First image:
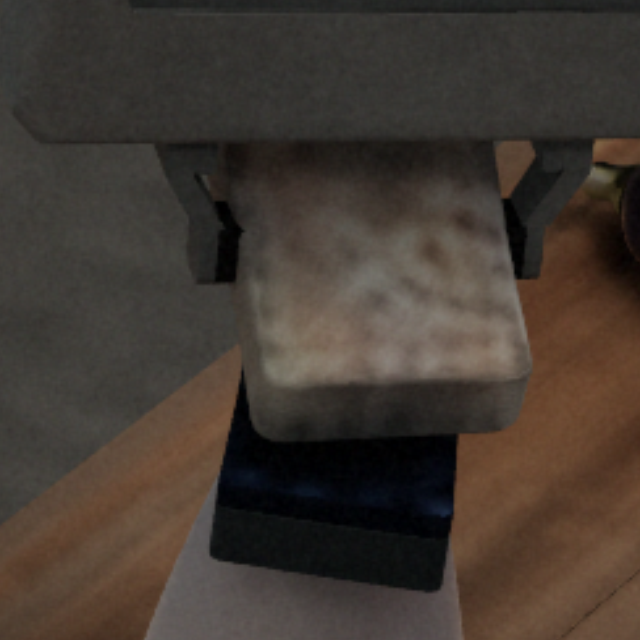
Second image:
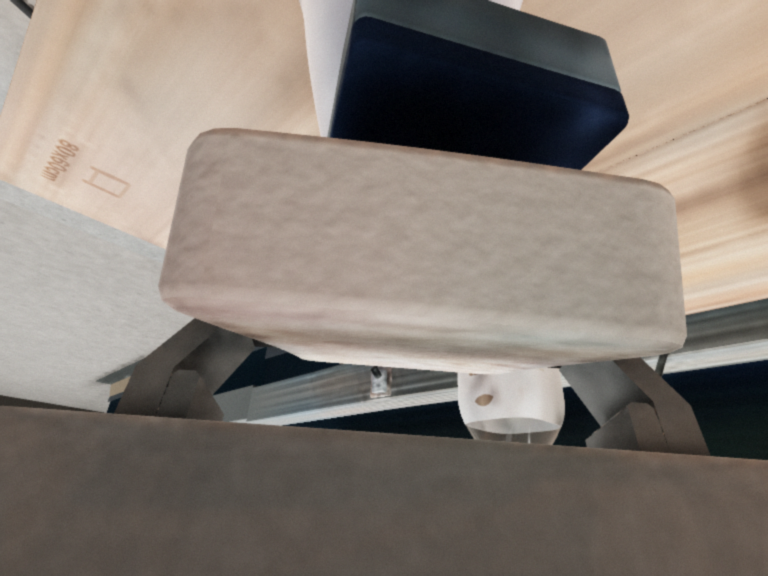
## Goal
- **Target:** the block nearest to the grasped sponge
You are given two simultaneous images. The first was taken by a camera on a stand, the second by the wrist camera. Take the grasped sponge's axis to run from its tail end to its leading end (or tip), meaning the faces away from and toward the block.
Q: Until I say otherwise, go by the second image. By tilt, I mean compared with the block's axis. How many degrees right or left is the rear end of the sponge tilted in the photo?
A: 2° left.

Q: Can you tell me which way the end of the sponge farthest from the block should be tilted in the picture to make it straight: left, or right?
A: Right

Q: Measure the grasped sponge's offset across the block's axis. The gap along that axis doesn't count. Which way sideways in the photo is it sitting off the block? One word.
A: right

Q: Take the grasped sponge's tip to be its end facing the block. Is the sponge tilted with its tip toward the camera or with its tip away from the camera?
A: It's tilted 14° with its tip toward the camera.

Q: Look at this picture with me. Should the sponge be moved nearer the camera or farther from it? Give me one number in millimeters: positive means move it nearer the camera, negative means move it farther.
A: -17.5 mm

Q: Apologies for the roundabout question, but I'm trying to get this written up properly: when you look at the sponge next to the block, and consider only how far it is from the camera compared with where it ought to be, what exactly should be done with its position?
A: Move it farther from the camera
